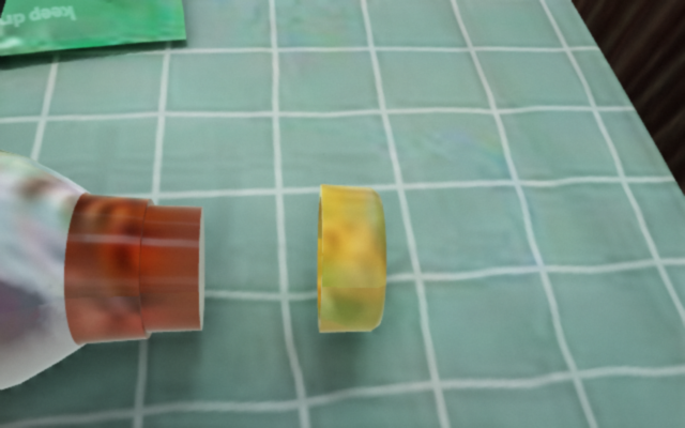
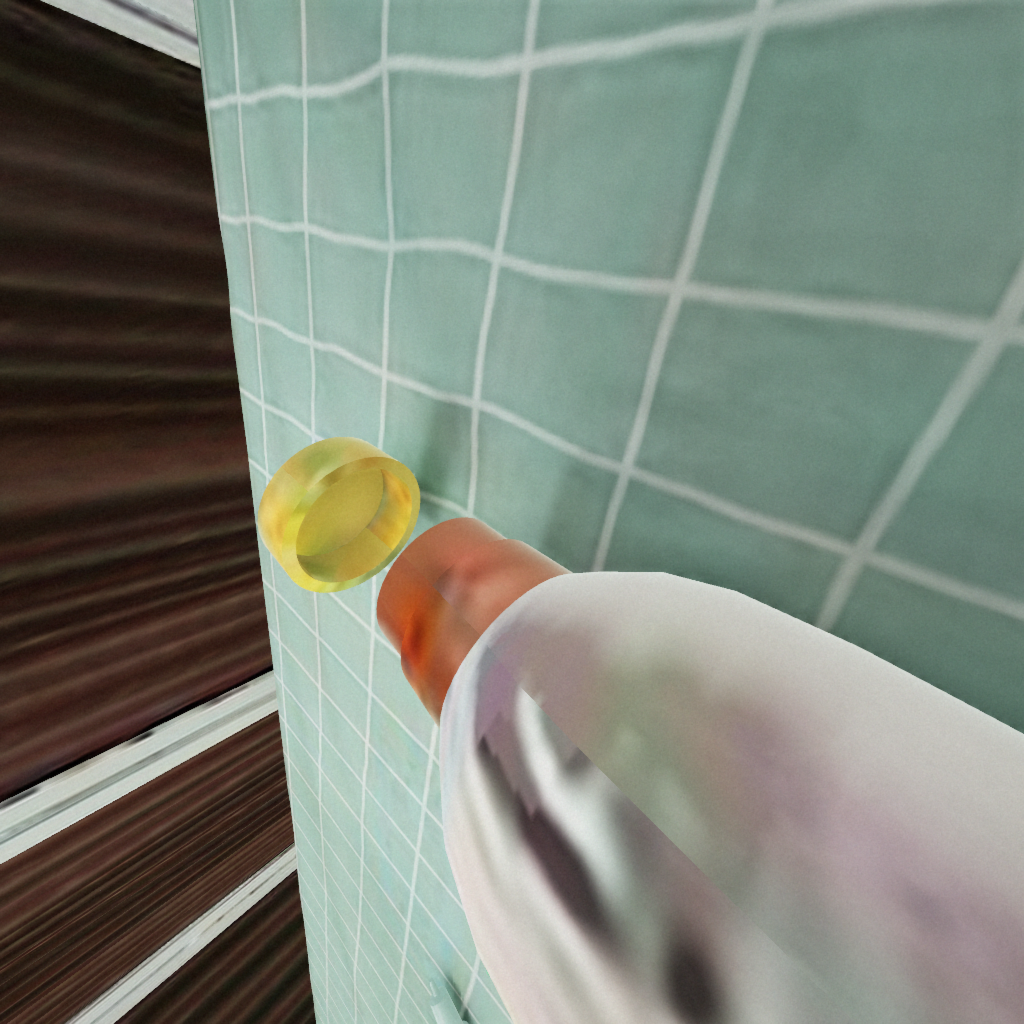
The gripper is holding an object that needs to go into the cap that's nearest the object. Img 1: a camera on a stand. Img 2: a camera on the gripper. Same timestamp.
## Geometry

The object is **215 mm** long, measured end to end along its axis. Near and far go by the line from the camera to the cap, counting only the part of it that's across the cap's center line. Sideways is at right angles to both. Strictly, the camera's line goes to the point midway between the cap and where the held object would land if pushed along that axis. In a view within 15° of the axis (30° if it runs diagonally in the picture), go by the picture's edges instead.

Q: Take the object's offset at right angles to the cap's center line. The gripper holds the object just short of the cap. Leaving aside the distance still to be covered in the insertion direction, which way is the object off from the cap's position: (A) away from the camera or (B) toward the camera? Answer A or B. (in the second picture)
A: B
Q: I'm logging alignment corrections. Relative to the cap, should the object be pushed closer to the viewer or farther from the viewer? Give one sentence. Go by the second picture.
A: It should be pushed farther from the viewer.
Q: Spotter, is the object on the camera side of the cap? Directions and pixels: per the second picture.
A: Yes
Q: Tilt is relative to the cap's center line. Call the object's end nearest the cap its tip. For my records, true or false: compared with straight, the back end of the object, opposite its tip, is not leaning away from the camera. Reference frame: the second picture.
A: True
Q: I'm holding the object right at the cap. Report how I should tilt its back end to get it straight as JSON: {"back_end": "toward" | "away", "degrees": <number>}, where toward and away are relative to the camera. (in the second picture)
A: {"back_end": "away", "degrees": 9}
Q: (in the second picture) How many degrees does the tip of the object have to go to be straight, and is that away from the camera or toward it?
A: 9°, toward the camera
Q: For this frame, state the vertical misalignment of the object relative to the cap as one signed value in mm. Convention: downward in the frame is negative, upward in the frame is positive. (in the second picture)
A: +3 mm
